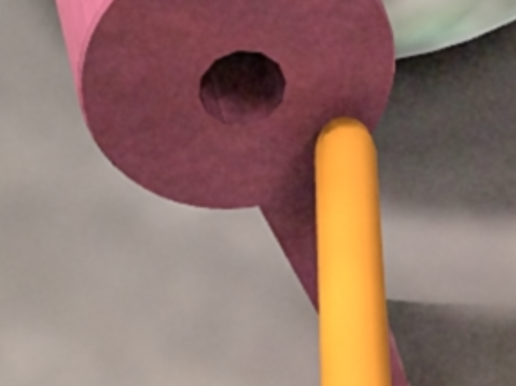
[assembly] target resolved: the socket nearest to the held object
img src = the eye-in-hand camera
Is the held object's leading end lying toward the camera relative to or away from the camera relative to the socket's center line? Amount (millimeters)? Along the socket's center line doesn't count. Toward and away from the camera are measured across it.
8.4 mm away
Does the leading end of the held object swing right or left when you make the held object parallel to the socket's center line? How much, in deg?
12° left
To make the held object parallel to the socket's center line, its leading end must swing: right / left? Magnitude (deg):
12° left
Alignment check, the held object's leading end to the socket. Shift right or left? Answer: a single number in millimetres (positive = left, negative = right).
8.7
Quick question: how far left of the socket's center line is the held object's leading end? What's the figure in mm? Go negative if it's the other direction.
-8.7
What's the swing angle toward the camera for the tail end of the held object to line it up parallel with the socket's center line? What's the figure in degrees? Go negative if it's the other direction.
-4
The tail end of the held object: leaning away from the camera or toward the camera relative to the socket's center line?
Toward
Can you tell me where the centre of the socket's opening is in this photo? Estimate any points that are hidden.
(242, 89)
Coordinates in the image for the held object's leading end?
(344, 137)
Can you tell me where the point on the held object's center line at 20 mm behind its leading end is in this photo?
(351, 281)
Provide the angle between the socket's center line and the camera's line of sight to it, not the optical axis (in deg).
42
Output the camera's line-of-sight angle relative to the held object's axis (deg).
41
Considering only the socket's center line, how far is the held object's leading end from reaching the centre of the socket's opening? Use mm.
1.7 mm
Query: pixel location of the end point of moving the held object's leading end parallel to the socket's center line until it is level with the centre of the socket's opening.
(341, 125)
